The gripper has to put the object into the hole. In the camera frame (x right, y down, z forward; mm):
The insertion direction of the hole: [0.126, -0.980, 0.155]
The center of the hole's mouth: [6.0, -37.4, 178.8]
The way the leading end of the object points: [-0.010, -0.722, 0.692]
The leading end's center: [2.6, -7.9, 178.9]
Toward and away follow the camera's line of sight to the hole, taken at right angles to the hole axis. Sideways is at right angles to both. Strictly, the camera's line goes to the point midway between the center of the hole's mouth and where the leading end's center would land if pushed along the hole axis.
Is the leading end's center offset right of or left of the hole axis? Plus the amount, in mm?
0 mm
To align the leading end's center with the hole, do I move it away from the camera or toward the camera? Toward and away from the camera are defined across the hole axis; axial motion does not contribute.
Toward
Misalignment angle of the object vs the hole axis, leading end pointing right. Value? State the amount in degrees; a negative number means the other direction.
-6.1
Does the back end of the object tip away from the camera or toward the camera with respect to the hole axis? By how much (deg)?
35.1° toward
